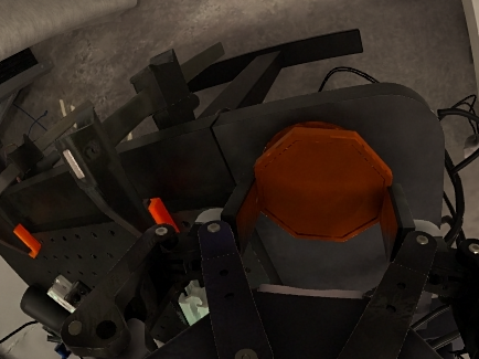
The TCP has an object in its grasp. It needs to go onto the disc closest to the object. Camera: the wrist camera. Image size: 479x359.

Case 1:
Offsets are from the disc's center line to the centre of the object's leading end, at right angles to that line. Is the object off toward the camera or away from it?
toward
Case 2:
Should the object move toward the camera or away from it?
away
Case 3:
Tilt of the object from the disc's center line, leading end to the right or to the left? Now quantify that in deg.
Right, 0.9°
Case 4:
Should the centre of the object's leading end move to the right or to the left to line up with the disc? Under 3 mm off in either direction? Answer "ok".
Left
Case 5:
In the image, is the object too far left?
No
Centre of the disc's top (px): [315, 176]
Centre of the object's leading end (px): [322, 186]
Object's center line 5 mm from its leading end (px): [321, 192]
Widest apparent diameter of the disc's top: 114 px
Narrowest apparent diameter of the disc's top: 93 px
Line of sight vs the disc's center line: 35.1°
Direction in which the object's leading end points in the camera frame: [0.09, -0.63, 0.77]
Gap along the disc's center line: 25 mm
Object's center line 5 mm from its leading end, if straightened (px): [322, 192]
